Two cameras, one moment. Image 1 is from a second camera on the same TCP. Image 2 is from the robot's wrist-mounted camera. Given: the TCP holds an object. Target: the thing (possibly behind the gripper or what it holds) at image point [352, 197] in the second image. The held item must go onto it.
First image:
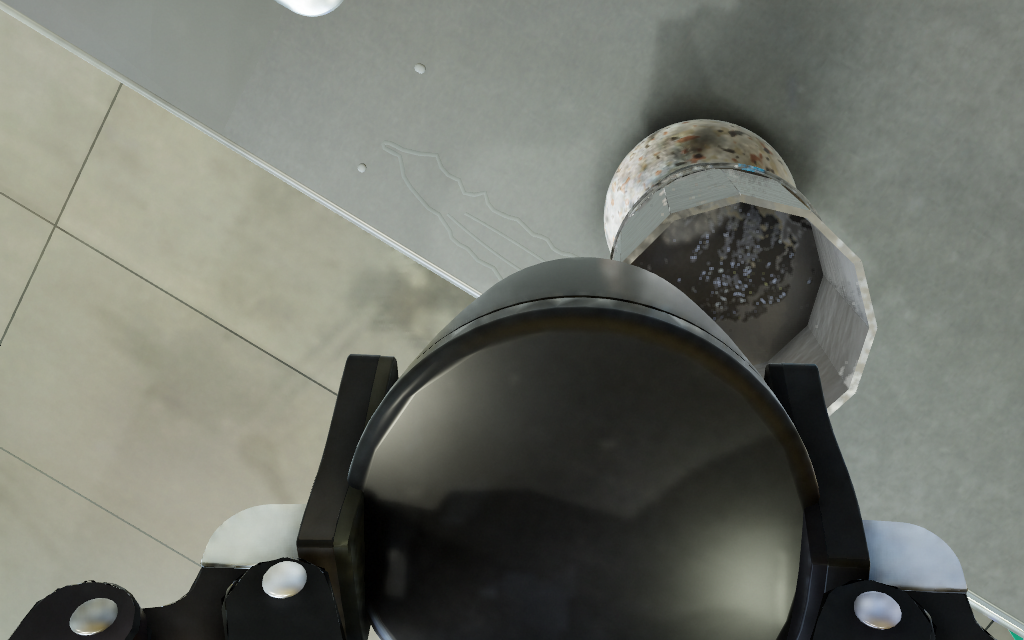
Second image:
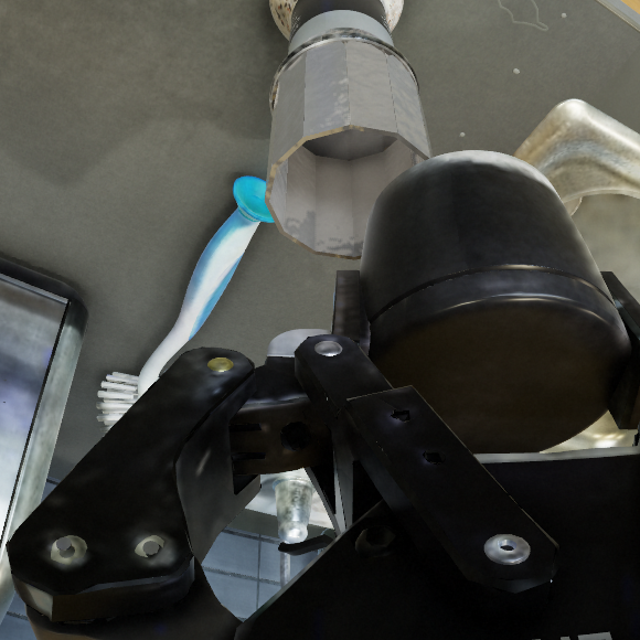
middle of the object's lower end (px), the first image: [582, 401]
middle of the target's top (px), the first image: [738, 329]
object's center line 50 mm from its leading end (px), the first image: [583, 539]
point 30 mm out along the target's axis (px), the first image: [756, 378]
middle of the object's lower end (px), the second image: [464, 229]
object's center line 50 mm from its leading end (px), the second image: [489, 390]
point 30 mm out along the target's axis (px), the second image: [357, 275]
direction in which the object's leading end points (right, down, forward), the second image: [0.03, -0.62, 0.79]
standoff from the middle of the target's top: 22.2 mm
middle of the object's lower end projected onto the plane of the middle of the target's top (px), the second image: [452, 174]
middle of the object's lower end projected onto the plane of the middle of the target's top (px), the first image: [588, 363]
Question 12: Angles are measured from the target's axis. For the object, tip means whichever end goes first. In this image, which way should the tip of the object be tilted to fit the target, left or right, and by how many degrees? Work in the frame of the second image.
Left, 2.5 degrees
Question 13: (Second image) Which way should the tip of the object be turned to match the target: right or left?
Left
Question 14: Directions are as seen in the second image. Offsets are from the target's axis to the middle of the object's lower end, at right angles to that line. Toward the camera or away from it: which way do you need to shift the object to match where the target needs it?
Away
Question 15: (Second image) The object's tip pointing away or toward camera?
away
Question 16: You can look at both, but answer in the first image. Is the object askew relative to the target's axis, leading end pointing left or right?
left
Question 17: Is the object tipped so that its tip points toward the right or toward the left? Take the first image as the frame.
Its tip points toward the left.
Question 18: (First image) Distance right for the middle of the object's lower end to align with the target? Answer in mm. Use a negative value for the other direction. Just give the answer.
28.3
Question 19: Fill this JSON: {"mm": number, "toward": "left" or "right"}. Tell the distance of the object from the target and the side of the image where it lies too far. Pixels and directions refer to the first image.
{"mm": 28.3, "toward": "left"}
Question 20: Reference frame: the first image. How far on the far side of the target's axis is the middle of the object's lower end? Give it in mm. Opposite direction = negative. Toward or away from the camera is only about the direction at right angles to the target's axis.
4.0
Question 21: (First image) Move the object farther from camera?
No
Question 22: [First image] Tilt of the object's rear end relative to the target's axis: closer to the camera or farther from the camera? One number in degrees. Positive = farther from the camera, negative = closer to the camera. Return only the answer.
1.7
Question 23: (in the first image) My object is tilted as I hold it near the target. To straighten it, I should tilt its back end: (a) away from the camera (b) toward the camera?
b
